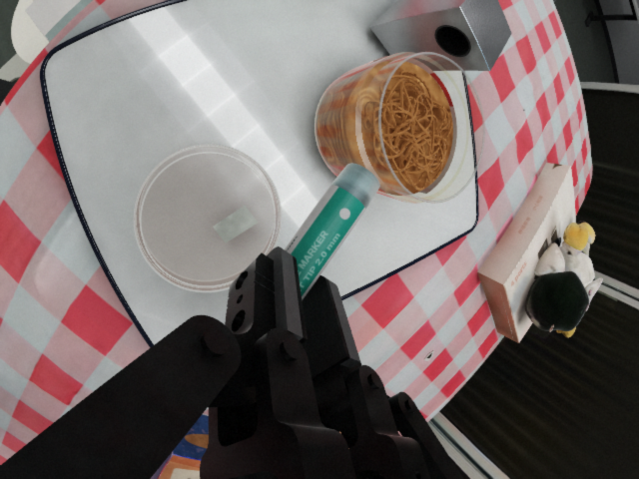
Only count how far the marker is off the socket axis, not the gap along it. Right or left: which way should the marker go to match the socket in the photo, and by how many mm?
Left, 4.0 mm
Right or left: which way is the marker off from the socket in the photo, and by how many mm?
Right, 4.0 mm
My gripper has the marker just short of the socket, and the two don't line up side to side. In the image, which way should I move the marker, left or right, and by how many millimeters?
Left, 4.0 mm
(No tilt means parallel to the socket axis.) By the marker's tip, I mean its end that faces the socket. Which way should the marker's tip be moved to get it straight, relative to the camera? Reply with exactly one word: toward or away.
toward
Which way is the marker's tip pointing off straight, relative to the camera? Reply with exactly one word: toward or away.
away
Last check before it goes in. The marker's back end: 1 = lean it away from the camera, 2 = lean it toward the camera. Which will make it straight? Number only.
1
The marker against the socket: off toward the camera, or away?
toward the camera
